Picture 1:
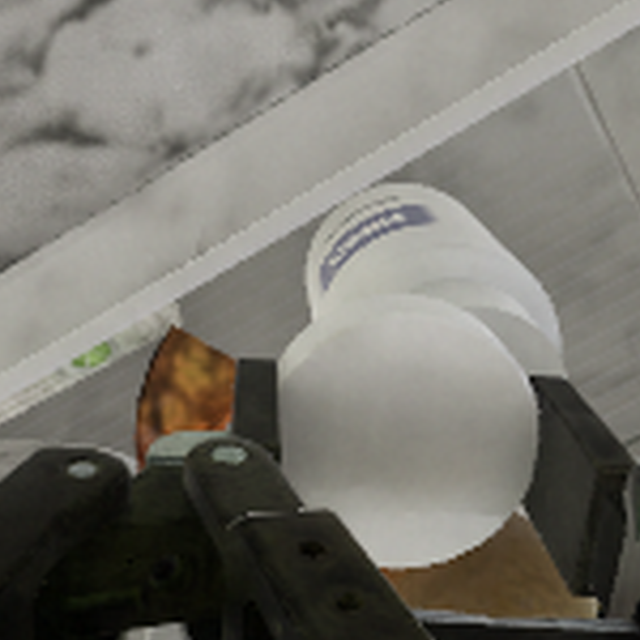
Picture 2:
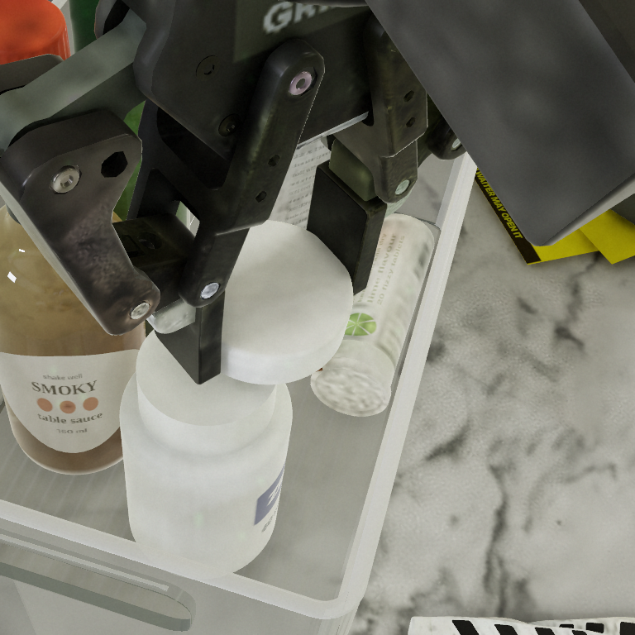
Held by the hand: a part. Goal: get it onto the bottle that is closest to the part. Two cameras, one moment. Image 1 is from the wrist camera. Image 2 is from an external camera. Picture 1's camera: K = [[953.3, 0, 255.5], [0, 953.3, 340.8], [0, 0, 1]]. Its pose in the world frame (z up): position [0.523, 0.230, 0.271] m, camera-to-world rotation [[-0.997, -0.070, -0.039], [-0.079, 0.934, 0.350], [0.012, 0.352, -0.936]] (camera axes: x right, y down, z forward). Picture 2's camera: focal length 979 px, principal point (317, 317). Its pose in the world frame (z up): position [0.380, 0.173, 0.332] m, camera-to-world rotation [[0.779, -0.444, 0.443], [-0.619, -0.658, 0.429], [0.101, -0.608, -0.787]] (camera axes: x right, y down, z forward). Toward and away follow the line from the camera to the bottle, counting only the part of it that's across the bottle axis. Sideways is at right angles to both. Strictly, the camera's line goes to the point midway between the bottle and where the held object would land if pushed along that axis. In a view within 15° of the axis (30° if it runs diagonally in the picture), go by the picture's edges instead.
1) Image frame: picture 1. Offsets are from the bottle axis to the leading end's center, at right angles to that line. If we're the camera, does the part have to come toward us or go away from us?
away from us

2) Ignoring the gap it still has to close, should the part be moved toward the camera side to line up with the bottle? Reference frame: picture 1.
No

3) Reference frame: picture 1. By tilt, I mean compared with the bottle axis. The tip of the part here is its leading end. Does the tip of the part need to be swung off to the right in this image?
Yes.

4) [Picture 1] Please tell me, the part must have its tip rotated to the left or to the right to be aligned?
To the right.

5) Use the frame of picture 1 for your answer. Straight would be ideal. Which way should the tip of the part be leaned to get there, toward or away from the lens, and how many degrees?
Toward the lens, 4°
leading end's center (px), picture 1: (392, 418)
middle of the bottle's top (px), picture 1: (465, 404)
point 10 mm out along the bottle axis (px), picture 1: (477, 426)
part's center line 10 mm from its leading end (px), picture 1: (400, 439)
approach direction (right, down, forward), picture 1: [-0.01, -0.35, 0.94]
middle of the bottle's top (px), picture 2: (207, 364)
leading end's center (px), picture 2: (263, 313)
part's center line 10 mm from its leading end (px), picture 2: (267, 292)
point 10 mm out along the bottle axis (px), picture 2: (208, 344)
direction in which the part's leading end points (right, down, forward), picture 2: [-0.15, 0.56, 0.82]
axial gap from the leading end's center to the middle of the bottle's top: 14.3 mm
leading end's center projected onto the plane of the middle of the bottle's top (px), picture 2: (260, 343)
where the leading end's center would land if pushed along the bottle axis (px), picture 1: (381, 387)
